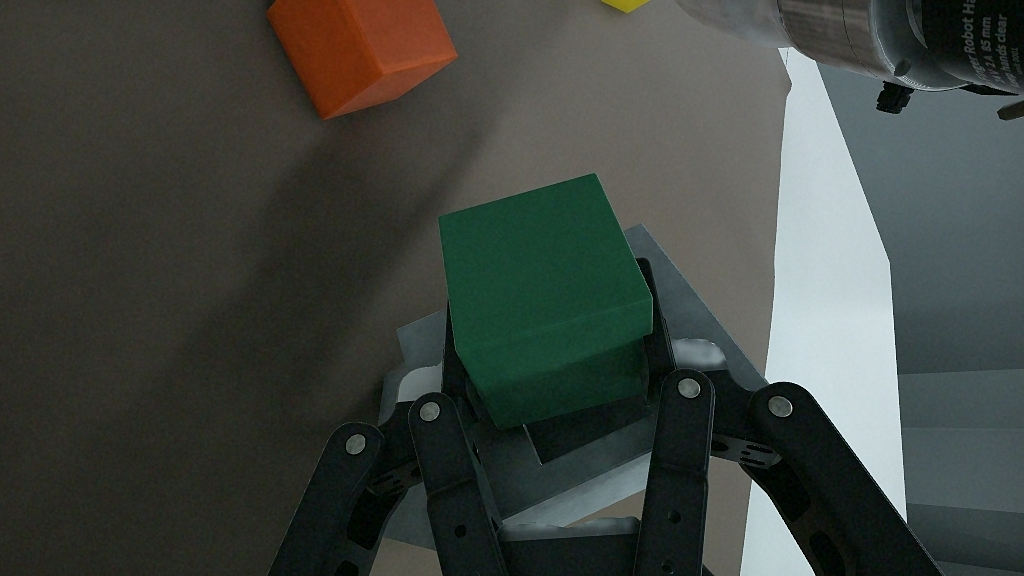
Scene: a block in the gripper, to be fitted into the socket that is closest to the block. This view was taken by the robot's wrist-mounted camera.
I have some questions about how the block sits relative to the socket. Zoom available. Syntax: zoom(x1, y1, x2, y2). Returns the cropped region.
zoom(290, 106, 760, 576)
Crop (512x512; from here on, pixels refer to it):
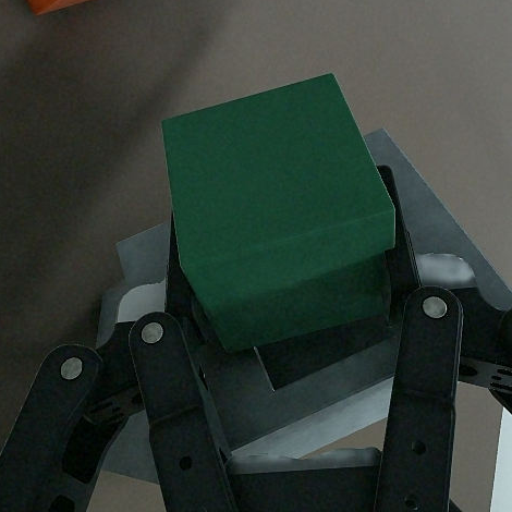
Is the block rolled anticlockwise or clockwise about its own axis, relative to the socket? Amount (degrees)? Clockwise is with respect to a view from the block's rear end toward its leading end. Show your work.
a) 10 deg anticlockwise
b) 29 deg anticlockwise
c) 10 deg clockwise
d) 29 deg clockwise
Across its leading end, its midline runs from [214, 282] to [367, 241]
Matched to the socket, that would run from [217, 294] to [361, 231]
So it's rolled about 10° clockwise
Final answer: c
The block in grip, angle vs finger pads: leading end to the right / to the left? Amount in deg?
right, 3 deg
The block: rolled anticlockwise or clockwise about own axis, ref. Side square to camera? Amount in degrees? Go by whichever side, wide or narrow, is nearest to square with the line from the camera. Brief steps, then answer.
Across its leading end, its midline runs from [214, 282] to [367, 241]
Square to the camera, that would run from [214, 281] to [367, 243]
So it's rolled about 1° anticlockwise
Final answer: anticlockwise, 1 deg
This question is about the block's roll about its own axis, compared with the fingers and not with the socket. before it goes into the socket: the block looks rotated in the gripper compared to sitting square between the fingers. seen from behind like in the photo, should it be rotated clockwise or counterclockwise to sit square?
clockwise
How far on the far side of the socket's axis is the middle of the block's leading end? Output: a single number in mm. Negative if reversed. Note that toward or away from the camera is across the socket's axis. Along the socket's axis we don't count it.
6.9
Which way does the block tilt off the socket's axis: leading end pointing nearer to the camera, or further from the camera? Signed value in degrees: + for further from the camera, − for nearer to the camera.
-1
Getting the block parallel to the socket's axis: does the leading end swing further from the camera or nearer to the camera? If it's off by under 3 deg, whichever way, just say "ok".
ok
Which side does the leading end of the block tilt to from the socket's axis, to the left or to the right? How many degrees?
left, 1 deg
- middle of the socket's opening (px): [317, 280]
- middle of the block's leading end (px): [290, 262]
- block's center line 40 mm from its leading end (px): [269, 180]
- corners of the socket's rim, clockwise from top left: [213, 250], [353, 188], [439, 315], [272, 391]
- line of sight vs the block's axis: 32 deg
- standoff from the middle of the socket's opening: 2.1 mm
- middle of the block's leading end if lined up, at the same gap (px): [316, 276]
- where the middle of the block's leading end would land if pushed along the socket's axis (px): [291, 265]
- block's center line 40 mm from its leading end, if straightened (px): [267, 182]
